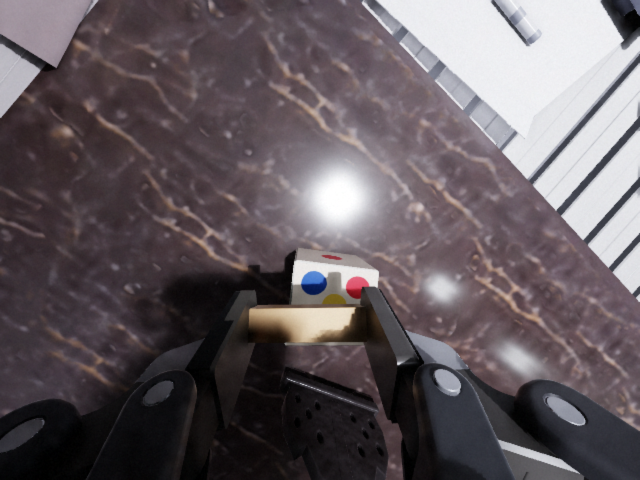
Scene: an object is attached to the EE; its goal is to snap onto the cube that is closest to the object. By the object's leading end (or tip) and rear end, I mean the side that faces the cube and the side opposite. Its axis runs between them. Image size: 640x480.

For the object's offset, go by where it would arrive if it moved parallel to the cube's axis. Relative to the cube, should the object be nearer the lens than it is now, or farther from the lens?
Farther
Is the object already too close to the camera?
Yes
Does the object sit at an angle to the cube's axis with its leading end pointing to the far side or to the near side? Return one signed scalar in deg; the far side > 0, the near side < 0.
+18
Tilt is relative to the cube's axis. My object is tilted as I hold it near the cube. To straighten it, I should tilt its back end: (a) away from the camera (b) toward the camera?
a
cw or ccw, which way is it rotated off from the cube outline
ccw
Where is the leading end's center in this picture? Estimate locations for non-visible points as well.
(308, 319)
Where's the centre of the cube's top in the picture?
(332, 306)
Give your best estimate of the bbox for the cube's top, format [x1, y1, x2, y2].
[285, 261, 380, 348]
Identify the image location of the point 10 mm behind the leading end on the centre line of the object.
(308, 323)
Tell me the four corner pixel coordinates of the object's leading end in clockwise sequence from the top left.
(254, 304), (358, 303), (360, 333), (252, 335)
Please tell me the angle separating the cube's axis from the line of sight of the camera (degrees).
25
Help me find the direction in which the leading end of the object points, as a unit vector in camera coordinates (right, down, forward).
[-0.08, 0.21, 0.97]
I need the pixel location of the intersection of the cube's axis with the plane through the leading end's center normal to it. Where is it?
(344, 340)
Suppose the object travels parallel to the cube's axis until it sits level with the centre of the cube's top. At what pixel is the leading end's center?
(306, 290)
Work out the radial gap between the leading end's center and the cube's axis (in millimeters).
20
